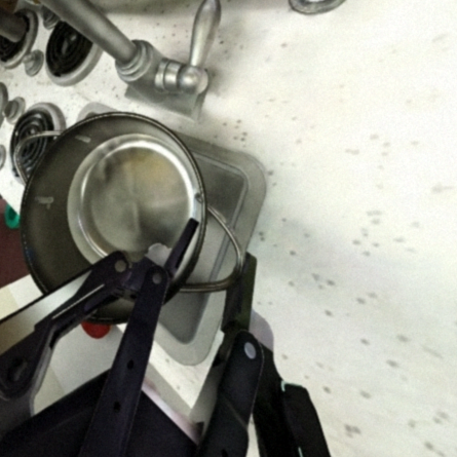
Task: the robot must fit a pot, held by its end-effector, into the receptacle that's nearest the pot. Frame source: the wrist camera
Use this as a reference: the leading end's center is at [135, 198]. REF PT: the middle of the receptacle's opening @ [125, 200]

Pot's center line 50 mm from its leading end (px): [113, 202]
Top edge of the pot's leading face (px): [128, 144]
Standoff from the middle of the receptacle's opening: 25.6 mm
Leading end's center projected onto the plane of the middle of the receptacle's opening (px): [149, 195]
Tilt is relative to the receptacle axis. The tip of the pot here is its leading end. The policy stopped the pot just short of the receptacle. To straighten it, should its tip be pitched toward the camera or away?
Its tip should be pitched toward the camera.
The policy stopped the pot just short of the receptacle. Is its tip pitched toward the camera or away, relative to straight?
Its tip is pitched away from the camera.
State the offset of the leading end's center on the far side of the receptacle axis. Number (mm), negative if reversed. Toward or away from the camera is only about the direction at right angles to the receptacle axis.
-32.6
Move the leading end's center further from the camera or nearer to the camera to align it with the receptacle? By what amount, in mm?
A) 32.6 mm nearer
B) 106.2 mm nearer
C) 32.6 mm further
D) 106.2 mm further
C
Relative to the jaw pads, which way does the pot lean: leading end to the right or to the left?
Left
